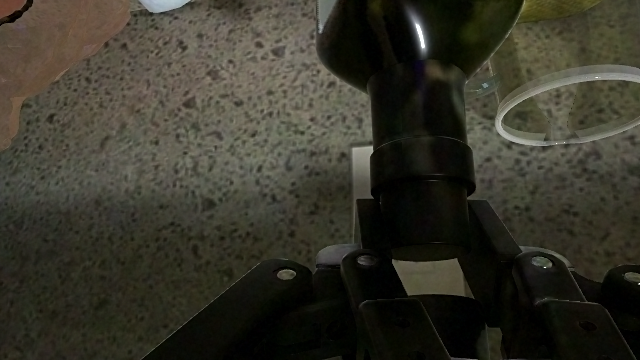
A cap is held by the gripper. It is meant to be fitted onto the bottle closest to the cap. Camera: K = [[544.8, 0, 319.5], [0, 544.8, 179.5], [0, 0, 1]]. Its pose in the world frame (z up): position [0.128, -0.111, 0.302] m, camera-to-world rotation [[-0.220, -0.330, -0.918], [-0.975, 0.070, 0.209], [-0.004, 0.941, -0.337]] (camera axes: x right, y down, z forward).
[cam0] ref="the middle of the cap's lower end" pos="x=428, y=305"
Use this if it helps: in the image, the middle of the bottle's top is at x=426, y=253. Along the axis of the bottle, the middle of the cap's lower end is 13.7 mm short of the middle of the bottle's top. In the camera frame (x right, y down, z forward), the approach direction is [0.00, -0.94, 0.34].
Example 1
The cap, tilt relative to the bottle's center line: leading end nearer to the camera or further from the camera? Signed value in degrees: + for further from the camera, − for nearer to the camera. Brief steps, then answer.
If it were straight, the cap would be seen about 83° from end-on
It's seen about 78° from end-on
Its back end leans 83 - 78 = 5° nearer to the camera, so its leading end points further from the camera
Answer: 5
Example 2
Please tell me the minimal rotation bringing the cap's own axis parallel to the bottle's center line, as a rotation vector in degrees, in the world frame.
[0, -6, 0]
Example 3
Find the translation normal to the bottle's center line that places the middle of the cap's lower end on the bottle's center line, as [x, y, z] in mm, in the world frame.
[5.4, -0.5, 0.0]
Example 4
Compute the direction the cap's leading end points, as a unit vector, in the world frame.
[-0.10, 0.01, -1.00]
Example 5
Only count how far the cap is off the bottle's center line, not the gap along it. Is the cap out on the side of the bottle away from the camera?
Yes
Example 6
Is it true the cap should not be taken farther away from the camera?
Yes
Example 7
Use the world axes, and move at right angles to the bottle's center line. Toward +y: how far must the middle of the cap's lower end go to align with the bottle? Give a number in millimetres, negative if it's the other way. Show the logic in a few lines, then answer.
Move to the right ≈ 0.3 mm, along [-0.03, -1.00, 0.00]
Move further from the camera ≈ -5.4 mm, along [-1.00, 0.03, 0.00]
y: 0.3 × -1.0 + -5.4 × 0.03 = -0.5 mm
Answer: -0.5
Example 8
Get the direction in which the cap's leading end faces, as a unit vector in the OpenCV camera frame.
[0.02, -0.90, 0.43]
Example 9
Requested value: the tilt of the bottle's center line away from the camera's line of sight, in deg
78
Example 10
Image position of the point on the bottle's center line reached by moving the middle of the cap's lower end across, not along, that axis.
x=429, y=303
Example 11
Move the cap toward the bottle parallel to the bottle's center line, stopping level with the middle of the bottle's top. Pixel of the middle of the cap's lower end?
x=425, y=257
